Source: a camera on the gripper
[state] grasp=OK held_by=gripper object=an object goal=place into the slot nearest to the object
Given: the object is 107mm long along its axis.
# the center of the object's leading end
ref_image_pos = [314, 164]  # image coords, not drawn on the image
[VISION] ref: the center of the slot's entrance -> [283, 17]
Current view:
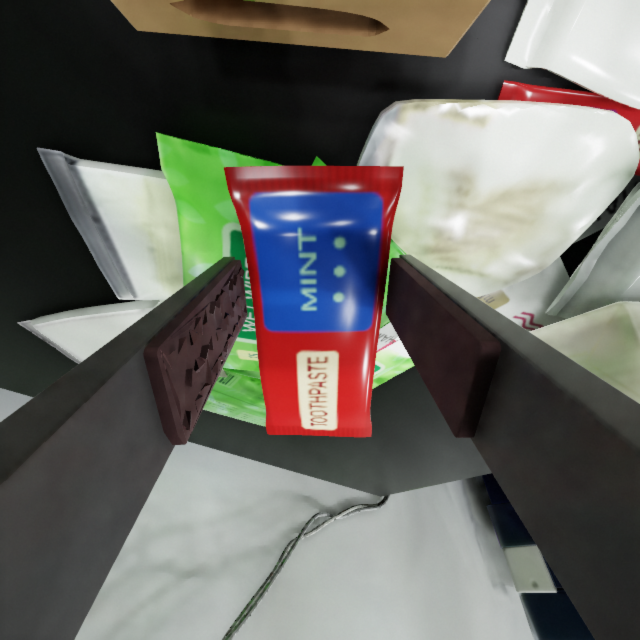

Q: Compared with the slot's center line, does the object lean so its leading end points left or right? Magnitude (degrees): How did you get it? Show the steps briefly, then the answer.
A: Leading end at [314, 164]
50 mm back along its center line: [318, 328]
If it were straight, that would be at [306, 340]
The difference has a component of 13.7 px right
At about 3.01 px/mm, that's 13.7 / 3.01 = 4.6 mm
Its rear end leans asin(4.6 / 50) = 5° that way, so its leading end points left
Answer: left, 5 deg

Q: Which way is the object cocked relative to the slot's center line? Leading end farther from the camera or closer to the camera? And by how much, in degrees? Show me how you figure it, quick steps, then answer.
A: If it were straight, the object would be seen about 79° from end-on
It's seen about 90° from end-on
Its rear end leans 90 - 79 = 11° farther from the camera, so its leading end points closer to the camera
Answer: closer, 11 deg

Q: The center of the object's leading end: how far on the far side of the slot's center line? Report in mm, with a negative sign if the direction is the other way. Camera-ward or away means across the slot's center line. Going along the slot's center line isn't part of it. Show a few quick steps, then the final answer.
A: Leading end at [314, 164], slot at [283, 17]
Gap along the axis ≈ 30.6 mm
Pushed straight in, it lands at [321, 19]
Its miss has a component of 3.3 px closer to the camera
Scale that way ≈ 2.99 px/mm
Offset = 3.3 / 2.99 = 1.1 mm
Answer: -1.1

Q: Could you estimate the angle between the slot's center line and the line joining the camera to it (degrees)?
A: 61 deg

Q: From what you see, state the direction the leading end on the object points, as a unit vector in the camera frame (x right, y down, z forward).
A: [-0.02, -0.88, -0.47]

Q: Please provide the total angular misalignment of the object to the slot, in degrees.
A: 12 deg
